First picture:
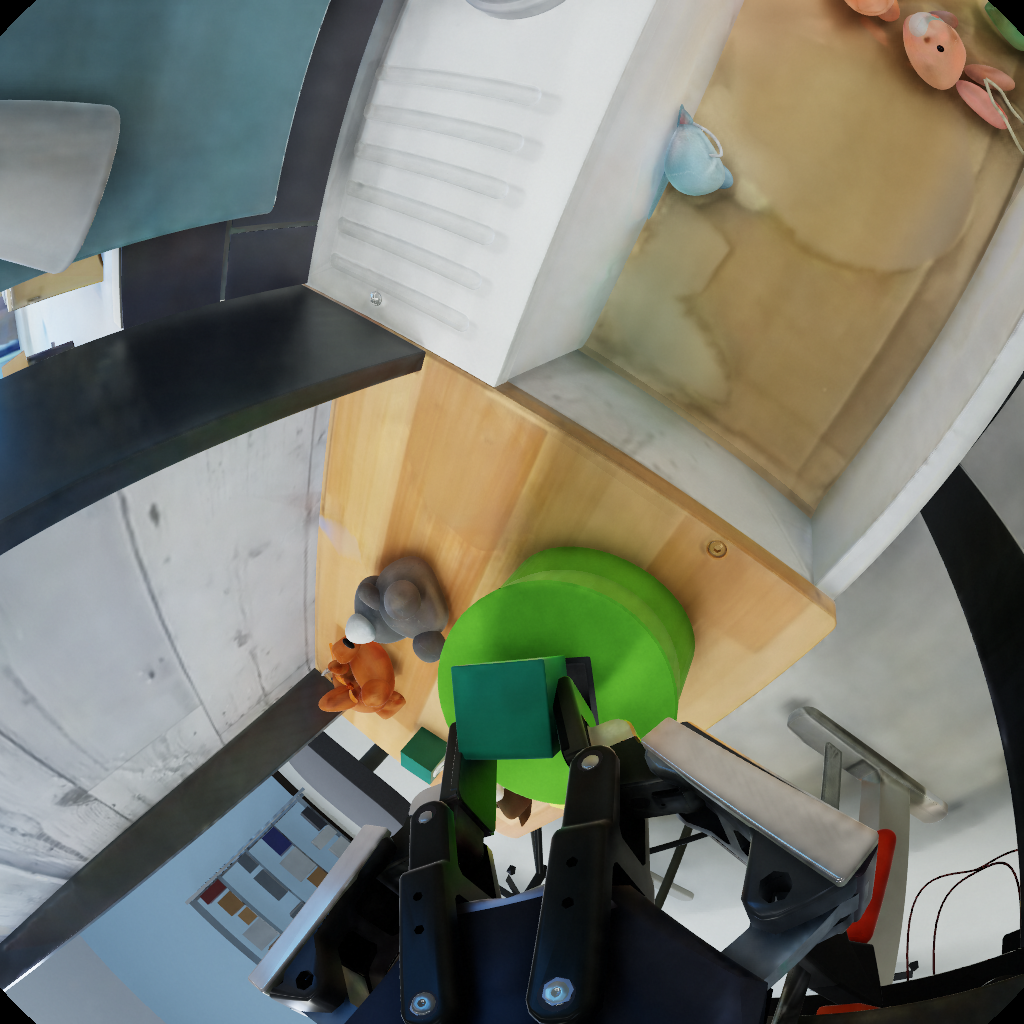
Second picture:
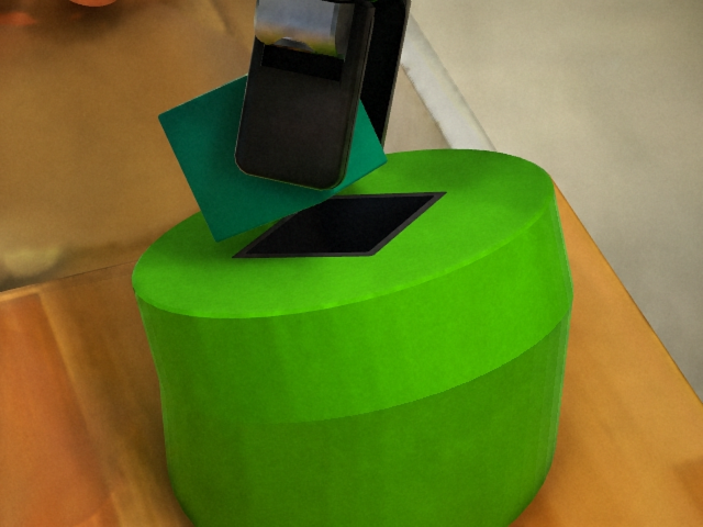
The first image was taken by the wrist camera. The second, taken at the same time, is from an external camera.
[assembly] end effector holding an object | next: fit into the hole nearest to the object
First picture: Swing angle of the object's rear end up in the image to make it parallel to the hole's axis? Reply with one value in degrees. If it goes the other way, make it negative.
-17
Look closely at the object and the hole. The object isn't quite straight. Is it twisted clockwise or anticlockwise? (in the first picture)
anticlockwise
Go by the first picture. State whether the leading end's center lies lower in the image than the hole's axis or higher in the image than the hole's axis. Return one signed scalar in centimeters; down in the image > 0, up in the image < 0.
-0.4
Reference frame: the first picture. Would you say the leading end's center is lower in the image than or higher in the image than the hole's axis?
higher
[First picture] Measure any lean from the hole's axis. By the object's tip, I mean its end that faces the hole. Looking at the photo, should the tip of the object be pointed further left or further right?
It should be pointed further right.
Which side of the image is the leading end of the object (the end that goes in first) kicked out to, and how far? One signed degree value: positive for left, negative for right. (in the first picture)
2°
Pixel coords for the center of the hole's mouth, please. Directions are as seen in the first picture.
(549, 704)
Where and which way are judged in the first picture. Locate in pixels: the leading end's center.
(528, 700)
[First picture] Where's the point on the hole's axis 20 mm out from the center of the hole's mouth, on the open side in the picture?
(530, 728)
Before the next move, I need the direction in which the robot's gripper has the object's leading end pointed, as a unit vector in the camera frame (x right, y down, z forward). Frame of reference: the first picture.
[0.32, 0.24, 0.92]
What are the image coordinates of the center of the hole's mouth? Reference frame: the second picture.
(340, 224)
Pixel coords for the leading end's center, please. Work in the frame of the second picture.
(303, 202)
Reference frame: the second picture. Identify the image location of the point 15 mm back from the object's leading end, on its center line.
(273, 137)
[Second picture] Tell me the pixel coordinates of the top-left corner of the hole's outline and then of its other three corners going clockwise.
(244, 254), (315, 199), (435, 195), (368, 252)
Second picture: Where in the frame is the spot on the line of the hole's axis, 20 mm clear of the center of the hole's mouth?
(319, 135)
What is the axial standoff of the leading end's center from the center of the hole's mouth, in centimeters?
0.7
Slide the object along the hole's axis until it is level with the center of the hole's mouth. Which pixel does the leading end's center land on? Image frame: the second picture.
(310, 233)
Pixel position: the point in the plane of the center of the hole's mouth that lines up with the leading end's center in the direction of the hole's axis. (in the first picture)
(534, 692)
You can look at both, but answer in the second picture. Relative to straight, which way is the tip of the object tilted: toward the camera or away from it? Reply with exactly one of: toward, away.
toward
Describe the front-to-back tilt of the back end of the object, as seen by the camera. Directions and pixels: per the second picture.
Leaning away from the camera
